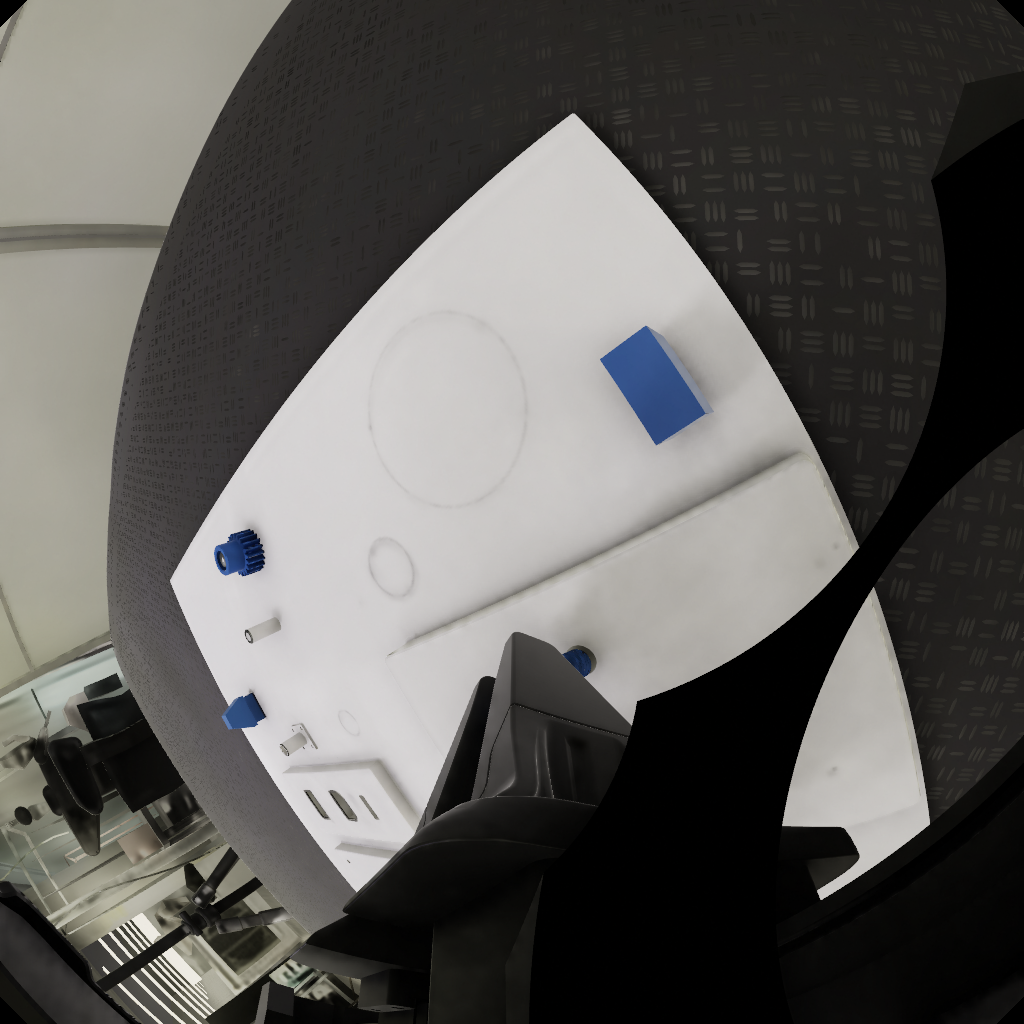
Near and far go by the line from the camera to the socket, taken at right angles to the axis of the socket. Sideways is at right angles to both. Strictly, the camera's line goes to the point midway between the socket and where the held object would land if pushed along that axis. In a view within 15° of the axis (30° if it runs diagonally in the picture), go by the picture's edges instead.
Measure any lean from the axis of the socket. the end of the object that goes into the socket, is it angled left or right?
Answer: right

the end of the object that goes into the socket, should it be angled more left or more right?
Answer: left

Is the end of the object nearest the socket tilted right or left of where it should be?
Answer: right

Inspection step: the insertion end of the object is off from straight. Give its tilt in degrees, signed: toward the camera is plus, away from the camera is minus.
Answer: -7°

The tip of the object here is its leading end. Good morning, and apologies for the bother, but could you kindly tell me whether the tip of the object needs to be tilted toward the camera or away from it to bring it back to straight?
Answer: Toward

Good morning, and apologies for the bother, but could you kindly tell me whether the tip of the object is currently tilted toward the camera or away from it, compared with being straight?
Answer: Away
